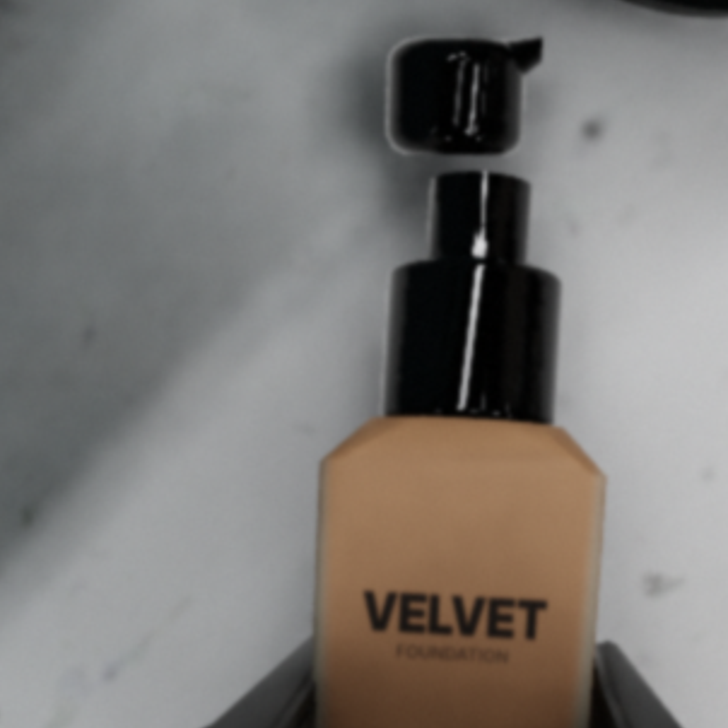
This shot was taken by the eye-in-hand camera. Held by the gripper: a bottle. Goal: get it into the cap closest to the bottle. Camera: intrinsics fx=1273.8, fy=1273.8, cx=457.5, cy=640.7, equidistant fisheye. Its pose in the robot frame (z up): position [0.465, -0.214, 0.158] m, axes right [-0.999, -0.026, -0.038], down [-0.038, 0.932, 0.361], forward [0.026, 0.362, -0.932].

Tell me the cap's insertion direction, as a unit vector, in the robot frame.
[0.00, -1.00, 0.01]
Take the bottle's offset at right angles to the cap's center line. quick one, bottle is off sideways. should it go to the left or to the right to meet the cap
to the left
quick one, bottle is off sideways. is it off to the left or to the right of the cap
to the right
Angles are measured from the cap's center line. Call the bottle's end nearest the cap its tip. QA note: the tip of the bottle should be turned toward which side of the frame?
Left
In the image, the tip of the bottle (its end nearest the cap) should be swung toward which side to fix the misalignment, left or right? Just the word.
left
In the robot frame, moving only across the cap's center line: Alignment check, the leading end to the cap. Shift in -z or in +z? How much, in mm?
Unclear from this view: somewhere between 22.0 mm -z and 5.0 mm +z. A closer look or another angle would help.
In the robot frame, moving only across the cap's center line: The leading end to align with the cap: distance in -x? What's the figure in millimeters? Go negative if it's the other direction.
-3.2
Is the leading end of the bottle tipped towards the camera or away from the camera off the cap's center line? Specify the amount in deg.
away, 16.0°
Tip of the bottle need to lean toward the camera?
Yes
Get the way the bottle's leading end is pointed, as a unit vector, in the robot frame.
[-0.02, -0.96, -0.27]
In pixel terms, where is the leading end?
(481, 184)
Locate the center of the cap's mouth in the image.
(453, 154)
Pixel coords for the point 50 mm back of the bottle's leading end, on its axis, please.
(457, 636)
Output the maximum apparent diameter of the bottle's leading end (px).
103 px
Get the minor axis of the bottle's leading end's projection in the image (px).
26 px
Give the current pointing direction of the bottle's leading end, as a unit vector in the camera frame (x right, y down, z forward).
[0.05, -0.99, -0.10]
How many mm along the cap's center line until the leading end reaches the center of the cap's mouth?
3.3 mm
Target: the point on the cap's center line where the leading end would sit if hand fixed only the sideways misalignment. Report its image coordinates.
(453, 183)
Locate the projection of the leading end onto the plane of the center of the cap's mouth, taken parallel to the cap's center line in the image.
(482, 155)
